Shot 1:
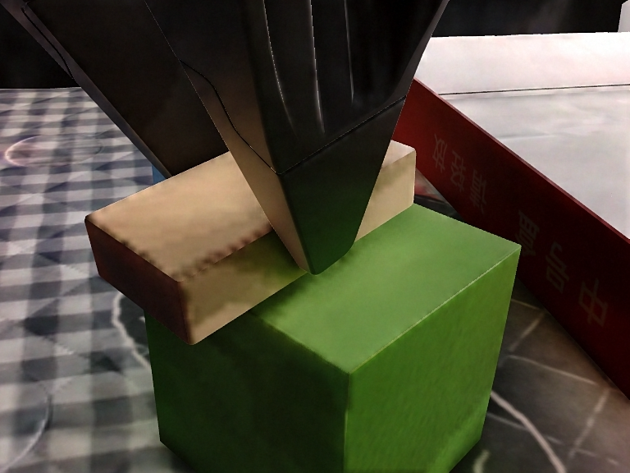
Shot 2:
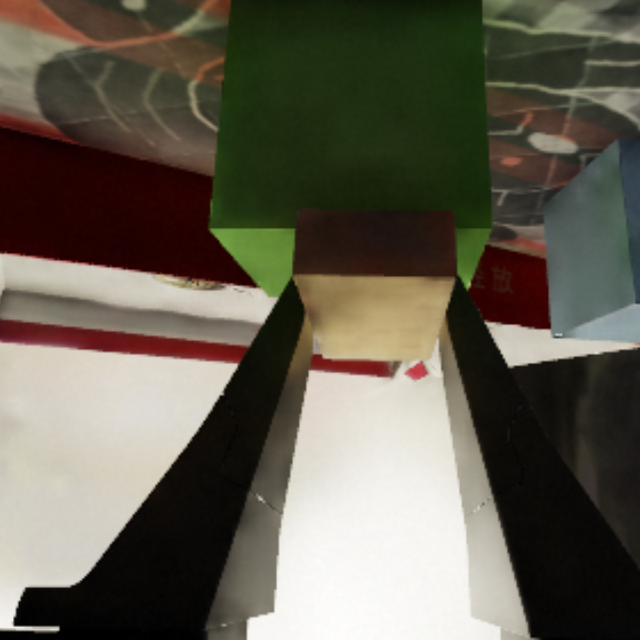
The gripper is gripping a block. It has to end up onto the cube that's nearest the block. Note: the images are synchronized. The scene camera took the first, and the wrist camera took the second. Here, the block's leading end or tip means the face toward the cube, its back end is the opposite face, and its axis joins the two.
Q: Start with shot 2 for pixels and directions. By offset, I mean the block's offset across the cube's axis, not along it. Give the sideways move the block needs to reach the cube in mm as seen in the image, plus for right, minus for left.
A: -4 mm

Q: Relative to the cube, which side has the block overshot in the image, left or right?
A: Right

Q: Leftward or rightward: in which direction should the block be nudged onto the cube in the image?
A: Leftward

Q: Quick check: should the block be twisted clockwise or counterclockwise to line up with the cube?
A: counterclockwise

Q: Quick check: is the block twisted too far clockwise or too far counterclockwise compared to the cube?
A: clockwise

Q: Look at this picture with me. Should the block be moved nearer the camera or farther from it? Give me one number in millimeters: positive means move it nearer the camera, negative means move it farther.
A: -15 mm

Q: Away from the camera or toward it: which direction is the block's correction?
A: Away from the camera.

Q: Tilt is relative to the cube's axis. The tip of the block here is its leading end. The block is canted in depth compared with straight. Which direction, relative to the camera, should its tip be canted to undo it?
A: Toward the camera
